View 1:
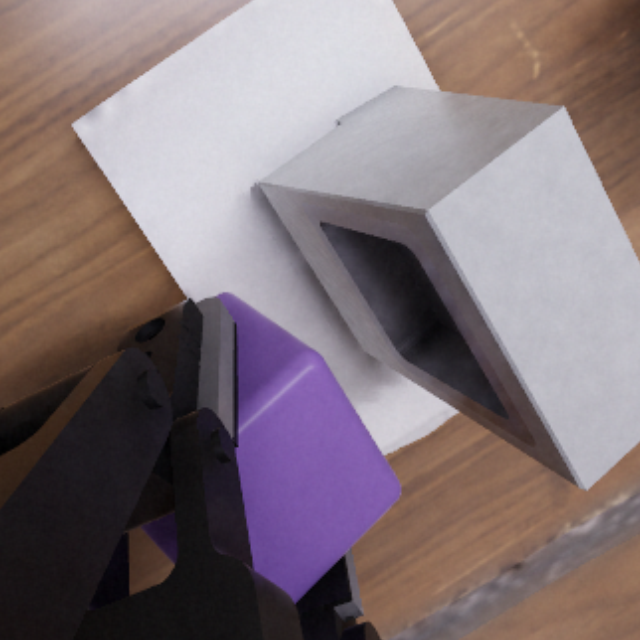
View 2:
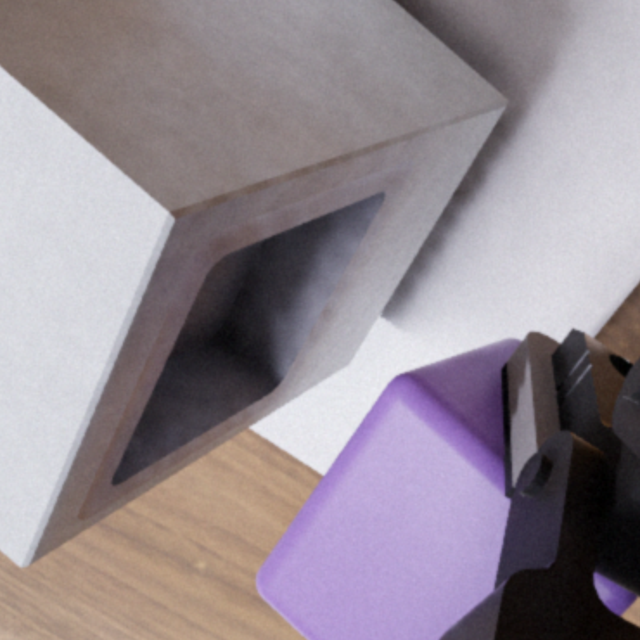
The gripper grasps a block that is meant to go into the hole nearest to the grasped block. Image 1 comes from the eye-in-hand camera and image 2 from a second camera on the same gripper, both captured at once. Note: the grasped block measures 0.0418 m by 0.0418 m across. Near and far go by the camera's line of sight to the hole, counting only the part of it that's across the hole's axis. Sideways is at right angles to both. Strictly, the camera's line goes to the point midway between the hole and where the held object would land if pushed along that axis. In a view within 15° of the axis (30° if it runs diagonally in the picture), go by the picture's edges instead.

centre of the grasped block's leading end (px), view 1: [312, 381]
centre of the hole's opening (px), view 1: [404, 311]
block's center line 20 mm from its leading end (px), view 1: [240, 445]
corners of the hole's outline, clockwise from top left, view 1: [316, 219], [410, 245], [514, 424], [400, 357]
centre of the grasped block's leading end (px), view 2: [384, 450]
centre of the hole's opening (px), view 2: [252, 336]
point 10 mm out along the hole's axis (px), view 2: [303, 380]
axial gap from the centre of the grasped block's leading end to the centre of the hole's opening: 25.8 mm
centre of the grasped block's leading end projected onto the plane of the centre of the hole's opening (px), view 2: [253, 337]
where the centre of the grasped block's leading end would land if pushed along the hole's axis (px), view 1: [402, 309]

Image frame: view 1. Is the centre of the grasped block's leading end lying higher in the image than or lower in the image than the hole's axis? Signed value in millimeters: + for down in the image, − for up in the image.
-0.6

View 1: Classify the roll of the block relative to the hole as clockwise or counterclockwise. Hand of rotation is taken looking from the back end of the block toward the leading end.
clockwise

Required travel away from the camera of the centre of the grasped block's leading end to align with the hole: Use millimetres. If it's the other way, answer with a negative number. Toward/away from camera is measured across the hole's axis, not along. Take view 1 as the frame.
-0.3

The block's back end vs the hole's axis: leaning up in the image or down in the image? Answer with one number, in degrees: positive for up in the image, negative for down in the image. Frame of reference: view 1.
-3

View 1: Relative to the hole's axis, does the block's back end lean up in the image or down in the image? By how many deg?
3 degrees down

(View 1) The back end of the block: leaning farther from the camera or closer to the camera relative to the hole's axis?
closer
